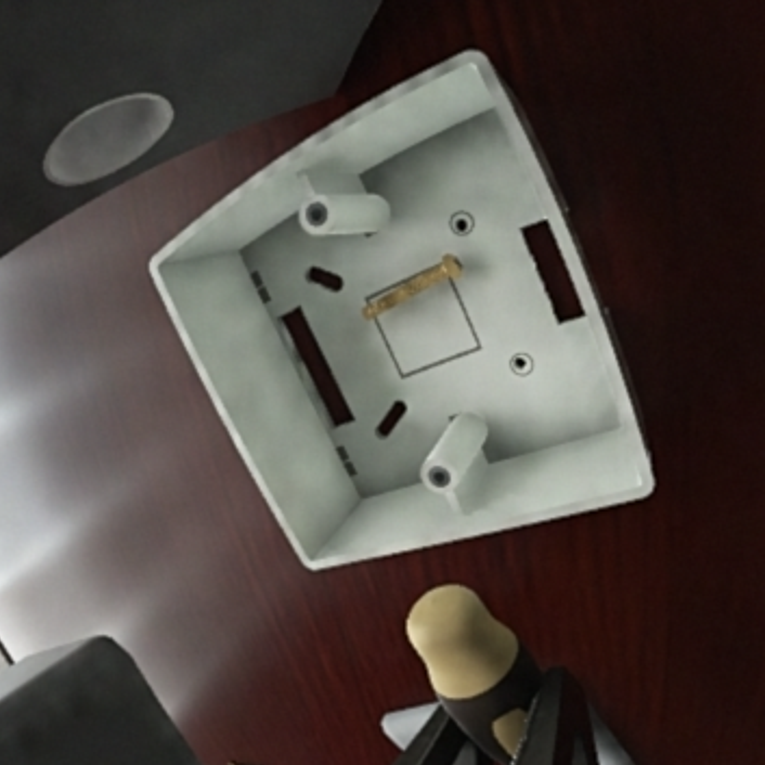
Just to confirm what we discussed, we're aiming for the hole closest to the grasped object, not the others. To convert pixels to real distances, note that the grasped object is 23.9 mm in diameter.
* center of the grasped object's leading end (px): [431, 600]
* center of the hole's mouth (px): [108, 141]
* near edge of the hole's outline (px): [90, 112]
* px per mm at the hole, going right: 5.3
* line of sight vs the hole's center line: 59.3 degrees
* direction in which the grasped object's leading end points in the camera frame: [-0.48, -0.79, -0.38]
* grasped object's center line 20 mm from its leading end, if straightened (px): [471, 668]
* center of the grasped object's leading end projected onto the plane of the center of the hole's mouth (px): [163, 108]
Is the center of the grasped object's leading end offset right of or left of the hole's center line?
right
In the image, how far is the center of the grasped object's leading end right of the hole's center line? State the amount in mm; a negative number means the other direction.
12.0
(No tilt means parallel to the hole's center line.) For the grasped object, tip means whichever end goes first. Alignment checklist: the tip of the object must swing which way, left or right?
right
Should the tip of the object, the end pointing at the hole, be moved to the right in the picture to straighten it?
Yes
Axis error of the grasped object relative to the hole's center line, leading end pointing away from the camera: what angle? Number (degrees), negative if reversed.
-2.9
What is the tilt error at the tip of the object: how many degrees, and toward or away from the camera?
2.9° toward the camera
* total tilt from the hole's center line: 4.8 degrees
